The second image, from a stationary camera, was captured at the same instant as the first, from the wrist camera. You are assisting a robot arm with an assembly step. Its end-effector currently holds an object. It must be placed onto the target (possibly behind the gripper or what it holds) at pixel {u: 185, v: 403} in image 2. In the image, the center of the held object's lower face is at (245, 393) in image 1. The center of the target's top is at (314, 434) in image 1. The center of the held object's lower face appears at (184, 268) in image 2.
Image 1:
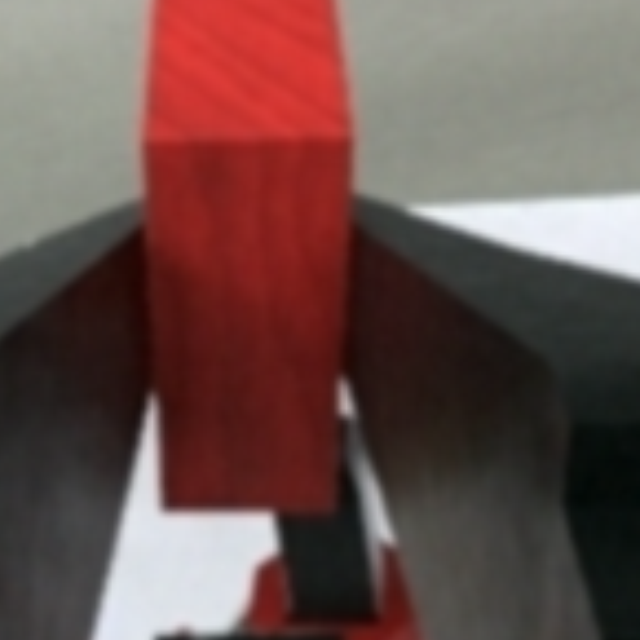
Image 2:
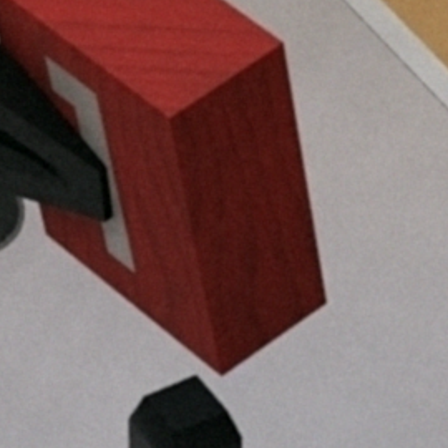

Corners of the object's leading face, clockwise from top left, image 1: (170, 292), (315, 290), (335, 514), (160, 515)
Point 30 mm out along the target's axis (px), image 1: (283, 240)
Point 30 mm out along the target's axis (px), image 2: (186, 244)
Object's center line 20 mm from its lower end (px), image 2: (162, 165)
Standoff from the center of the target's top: 15 mm
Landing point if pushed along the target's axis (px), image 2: (183, 347)
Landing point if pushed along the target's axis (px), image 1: (262, 486)
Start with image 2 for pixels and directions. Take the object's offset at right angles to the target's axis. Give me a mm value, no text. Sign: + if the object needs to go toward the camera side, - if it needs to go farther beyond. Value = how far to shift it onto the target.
11
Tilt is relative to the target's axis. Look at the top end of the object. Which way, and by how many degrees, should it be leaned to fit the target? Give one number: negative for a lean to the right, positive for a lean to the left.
-9°
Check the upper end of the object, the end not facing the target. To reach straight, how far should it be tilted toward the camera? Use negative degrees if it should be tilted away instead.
-3°
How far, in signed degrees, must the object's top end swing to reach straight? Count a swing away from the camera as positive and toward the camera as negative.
+3°
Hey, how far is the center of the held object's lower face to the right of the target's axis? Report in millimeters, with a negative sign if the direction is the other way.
0
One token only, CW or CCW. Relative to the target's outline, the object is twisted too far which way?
CCW
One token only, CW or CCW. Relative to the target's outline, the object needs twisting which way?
CW
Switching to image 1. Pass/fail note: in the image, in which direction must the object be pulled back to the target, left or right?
Right
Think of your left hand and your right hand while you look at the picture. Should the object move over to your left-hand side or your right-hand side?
It should move over to the right-hand side.
